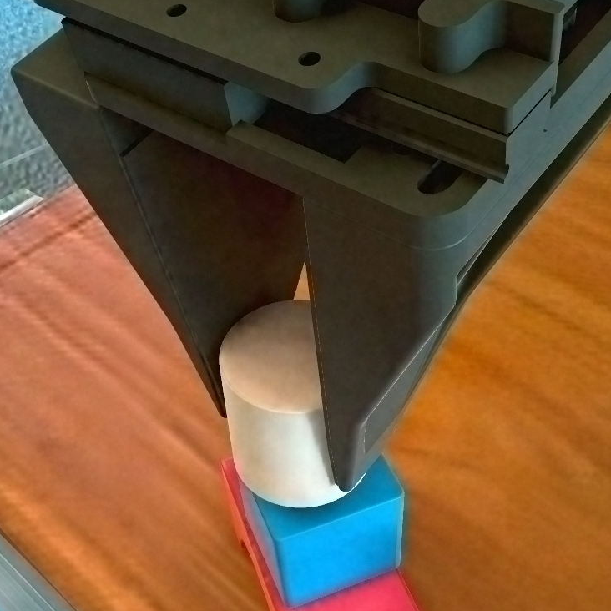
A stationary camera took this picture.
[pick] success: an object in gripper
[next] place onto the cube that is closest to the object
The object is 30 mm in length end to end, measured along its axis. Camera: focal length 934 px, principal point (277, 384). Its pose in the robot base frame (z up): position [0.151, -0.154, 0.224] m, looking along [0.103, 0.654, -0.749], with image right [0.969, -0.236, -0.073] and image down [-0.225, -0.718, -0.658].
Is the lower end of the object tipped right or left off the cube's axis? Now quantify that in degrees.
1° left

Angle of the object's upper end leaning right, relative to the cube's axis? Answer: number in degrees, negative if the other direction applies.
1

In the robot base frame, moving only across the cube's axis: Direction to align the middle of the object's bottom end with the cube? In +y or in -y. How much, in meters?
0.0016 m +y

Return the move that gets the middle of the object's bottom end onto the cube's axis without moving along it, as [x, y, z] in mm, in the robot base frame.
[2.8, 1.6, 0.0]

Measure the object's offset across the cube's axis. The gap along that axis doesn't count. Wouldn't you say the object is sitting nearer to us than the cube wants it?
Yes

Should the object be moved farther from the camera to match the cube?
Yes

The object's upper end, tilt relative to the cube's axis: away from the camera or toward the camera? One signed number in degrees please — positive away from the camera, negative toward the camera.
0

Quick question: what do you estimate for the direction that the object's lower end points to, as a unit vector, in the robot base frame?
[-0.02, 0.00, -1.00]

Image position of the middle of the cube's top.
(315, 466)

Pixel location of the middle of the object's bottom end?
(302, 451)

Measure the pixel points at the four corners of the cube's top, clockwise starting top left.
(228, 440), (351, 398), (407, 494), (274, 543)

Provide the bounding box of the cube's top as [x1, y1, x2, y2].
[228, 398, 407, 543]

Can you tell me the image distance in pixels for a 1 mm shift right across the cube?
4.6

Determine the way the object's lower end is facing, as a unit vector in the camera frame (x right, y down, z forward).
[0.06, 0.66, 0.75]

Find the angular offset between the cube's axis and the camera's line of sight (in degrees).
36

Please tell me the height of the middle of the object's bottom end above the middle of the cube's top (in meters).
0.0085

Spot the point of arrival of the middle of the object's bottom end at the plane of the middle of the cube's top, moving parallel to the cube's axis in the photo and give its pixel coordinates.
(304, 475)
